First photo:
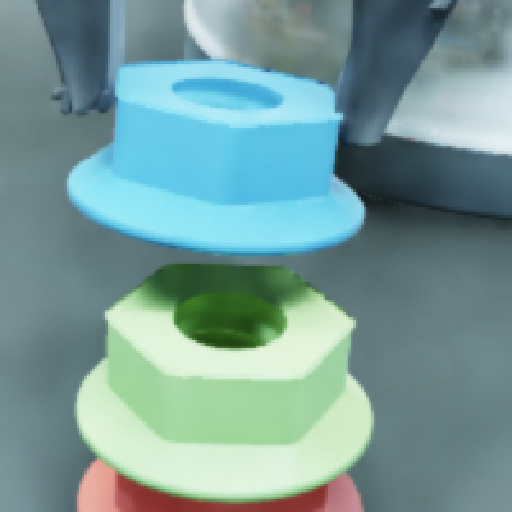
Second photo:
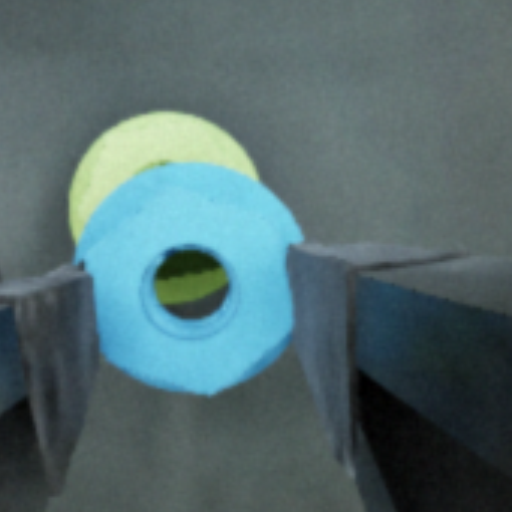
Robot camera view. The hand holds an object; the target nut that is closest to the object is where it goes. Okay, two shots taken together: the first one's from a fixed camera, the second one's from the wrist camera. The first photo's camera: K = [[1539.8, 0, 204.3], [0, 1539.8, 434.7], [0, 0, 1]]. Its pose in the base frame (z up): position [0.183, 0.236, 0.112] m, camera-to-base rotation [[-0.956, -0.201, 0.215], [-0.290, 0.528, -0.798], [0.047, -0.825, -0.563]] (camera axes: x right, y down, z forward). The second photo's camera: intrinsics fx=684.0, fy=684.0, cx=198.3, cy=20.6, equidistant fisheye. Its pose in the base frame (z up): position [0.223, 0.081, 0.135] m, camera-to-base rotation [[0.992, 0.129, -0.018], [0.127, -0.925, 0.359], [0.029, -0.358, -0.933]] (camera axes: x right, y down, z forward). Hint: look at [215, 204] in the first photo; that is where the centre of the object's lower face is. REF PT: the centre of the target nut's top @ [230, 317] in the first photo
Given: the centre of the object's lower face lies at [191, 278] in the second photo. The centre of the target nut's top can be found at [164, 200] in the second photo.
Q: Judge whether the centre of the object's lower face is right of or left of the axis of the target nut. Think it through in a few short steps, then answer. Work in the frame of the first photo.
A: Bottom at [215, 204], target nut at [230, 317]
Gap along the axis ≈ 7.5 mm
Pushed straight on, it lands at [212, 262]
Its miss has a component of 21.3 px left
Scale that way ≈ 8.73 px/mm
Offset = 21.3 / 8.73 = 2.4 mm
=> Left

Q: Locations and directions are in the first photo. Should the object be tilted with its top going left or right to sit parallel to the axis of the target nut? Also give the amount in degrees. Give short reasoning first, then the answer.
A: Bottom at [215, 204]
10 mm back along its center line: [224, 119]
If it were straight, that would be at [219, 123]
The difference has a component of 4.6 px right
At about 8.93 px/mm, that's 4.6 / 8.93 = 0.5 mm
Its top leans asin(0.5 / 10) = 3° that way, so its bottom points left
=> Left, 3°

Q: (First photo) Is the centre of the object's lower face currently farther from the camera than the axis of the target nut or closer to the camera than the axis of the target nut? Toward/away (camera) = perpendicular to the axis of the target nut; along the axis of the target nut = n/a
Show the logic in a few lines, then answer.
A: Bottom at [215, 204], target nut at [230, 317]
Gap along the axis ≈ 7.5 mm
Pushed straight on, it lands at [212, 262]
Its miss has a component of 54.1 px farther from the camera
Scale that way ≈ 4.22 px/mm
Offset = 54.1 / 4.22 = 12.8 mm
=> Farther

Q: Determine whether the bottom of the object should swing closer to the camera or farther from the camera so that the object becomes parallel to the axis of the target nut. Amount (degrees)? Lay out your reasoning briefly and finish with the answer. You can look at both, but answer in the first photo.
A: If it were straight, the object would be seen about 64° from end-on
It's seen about 71° from end-on
Its top leans 71 - 64 = 7° farther from the camera, so its bottom points closer to the camera
=> Farther, 7°
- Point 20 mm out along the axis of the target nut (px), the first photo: [240, 150]
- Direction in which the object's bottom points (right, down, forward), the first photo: [-0.10, 0.88, 0.45]
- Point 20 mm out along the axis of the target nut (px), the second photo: [162, 184]
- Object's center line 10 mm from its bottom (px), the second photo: [190, 289]
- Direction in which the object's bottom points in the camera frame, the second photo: [0.01, 0.23, 0.97]
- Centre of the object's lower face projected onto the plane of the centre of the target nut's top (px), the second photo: [190, 278]

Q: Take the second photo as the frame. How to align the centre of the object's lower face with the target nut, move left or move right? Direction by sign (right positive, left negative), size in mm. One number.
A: -4.1

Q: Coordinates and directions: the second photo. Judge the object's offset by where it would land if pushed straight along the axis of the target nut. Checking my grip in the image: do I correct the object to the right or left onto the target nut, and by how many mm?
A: Left, 4.1 mm
